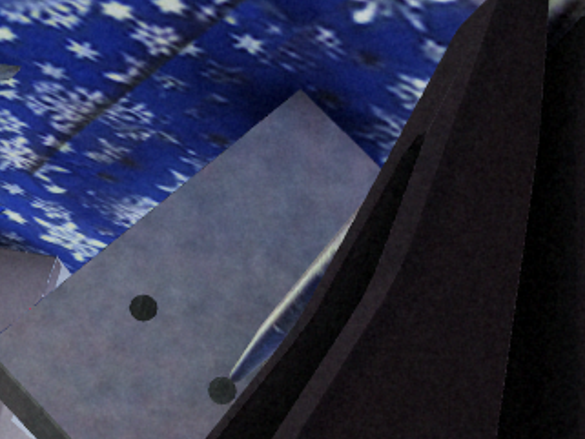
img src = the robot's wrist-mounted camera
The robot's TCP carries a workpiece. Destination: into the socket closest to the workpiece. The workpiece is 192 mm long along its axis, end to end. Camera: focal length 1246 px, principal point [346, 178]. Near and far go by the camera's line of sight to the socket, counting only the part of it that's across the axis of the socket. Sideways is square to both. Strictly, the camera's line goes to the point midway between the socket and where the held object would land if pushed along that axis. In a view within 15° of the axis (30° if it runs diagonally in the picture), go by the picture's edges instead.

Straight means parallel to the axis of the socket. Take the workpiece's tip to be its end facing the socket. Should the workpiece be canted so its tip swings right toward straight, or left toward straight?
Right

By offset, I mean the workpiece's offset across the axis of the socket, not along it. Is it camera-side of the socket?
No.

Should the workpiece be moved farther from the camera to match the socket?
No

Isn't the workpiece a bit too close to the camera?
No

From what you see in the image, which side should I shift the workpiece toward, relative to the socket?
The left

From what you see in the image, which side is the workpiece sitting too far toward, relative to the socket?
The right

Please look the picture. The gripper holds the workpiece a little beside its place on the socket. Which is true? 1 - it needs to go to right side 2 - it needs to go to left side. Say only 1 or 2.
2
